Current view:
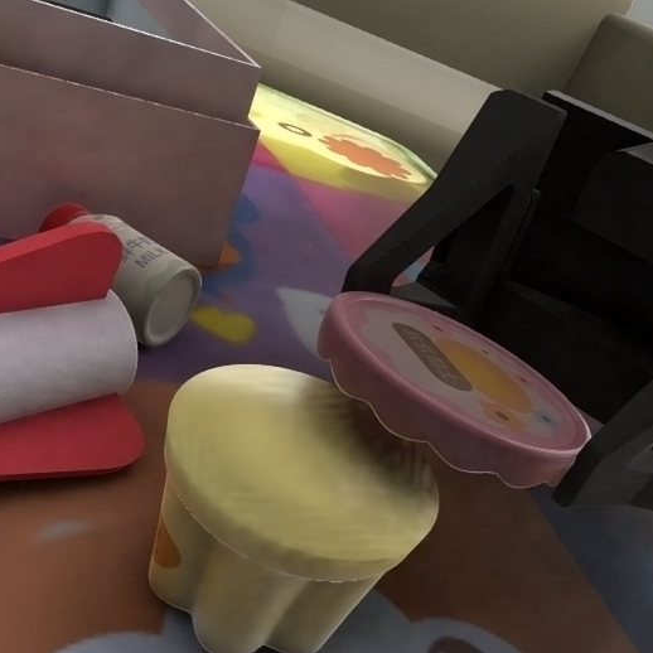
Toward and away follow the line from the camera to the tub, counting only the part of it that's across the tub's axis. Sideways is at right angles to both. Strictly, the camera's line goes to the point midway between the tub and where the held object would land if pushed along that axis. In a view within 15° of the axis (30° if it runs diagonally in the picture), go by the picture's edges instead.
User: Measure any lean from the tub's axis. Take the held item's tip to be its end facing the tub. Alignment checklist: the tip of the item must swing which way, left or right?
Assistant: right
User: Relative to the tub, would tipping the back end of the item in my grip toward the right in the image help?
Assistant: No
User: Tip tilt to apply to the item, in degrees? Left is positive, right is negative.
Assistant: -2°
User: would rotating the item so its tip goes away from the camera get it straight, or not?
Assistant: yes
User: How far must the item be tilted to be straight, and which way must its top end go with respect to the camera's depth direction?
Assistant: 6 degrees, top end toward the camera
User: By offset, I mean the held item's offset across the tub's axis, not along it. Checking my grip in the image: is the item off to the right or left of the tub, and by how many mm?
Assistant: Right, 17.9 mm
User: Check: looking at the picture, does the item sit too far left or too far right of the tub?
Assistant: Too far right
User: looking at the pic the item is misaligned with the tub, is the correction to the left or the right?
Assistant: to the left
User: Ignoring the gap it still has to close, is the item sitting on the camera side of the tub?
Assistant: No
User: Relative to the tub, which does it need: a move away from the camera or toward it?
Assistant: toward
